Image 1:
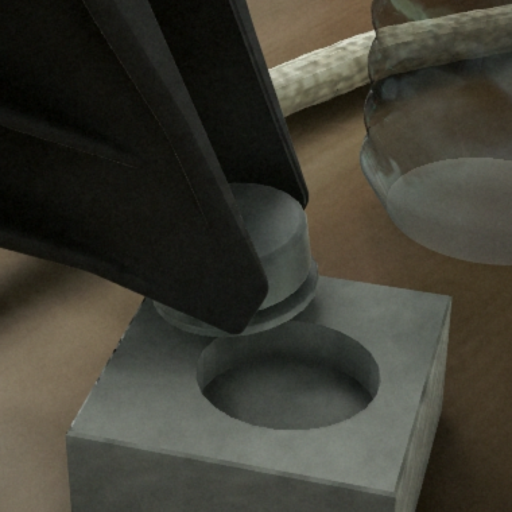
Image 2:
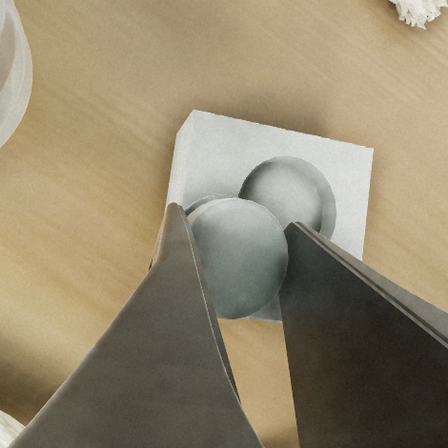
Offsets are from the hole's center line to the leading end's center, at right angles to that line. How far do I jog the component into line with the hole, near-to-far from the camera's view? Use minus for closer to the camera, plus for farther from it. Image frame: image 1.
-22 mm
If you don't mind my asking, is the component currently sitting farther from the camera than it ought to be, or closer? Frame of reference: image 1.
farther
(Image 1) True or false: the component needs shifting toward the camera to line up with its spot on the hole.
True
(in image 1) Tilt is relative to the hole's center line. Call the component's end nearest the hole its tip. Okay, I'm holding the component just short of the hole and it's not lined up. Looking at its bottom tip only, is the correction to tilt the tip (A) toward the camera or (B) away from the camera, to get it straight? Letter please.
A
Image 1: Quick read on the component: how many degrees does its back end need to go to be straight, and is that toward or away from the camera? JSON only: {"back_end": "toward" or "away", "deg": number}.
{"back_end": "away", "deg": 3}
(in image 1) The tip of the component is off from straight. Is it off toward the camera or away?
away
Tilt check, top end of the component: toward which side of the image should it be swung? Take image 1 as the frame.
Right
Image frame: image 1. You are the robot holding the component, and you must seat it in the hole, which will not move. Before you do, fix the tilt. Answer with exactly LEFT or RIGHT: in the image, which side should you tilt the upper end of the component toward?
RIGHT
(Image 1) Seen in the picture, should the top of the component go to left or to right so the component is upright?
right
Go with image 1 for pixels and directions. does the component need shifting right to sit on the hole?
yes
